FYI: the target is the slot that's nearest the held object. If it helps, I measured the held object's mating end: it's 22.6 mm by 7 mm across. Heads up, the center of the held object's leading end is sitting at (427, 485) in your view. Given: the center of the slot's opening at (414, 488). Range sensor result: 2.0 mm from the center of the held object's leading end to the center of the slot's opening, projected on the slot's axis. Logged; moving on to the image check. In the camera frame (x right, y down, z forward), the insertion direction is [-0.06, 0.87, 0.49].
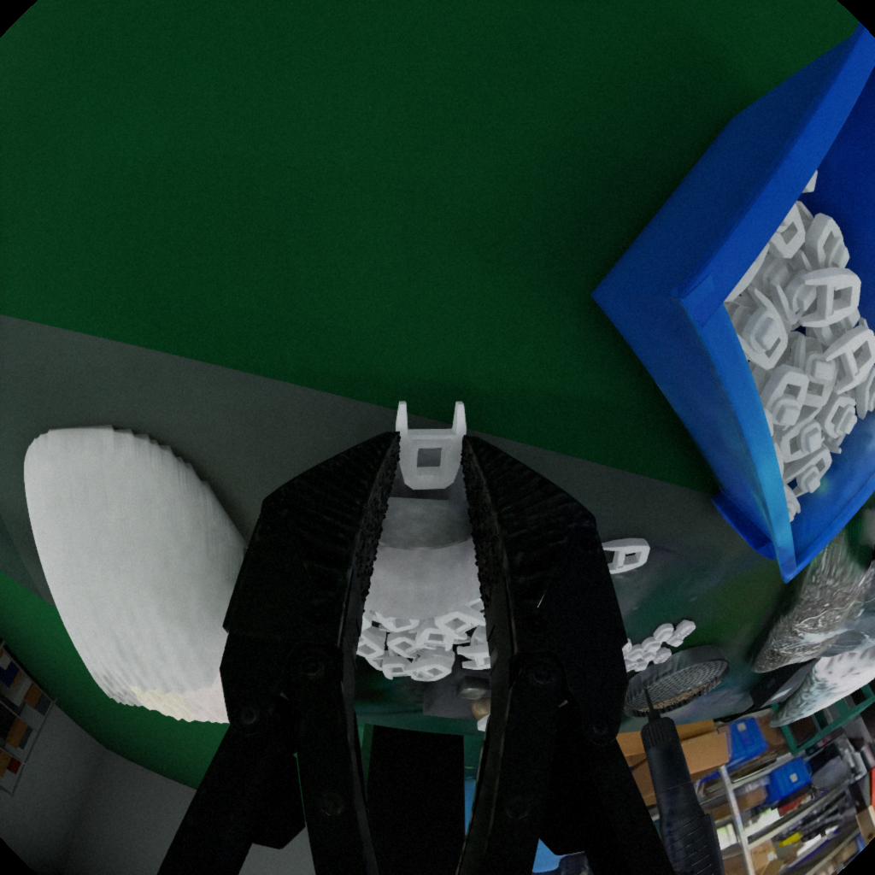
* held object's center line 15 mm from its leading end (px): (430, 446)
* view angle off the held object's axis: 61°
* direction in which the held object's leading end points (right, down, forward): [-0.06, 0.93, 0.37]
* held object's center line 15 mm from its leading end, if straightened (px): (430, 448)
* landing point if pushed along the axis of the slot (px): (427, 489)
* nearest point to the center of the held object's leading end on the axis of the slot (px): (415, 484)
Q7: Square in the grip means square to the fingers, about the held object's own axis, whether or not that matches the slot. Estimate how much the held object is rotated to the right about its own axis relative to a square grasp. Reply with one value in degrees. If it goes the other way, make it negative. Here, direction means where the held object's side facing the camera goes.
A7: 9
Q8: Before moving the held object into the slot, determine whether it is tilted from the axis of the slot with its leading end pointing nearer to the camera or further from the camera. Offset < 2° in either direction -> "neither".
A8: nearer
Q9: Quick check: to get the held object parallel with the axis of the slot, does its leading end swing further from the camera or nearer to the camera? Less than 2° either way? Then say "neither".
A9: further
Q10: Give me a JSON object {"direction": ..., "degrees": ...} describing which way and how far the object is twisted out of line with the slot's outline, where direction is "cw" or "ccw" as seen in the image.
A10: {"direction": "ccw", "degrees": 10}
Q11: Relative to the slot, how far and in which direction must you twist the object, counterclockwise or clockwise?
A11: Twist it 10° clockwise.
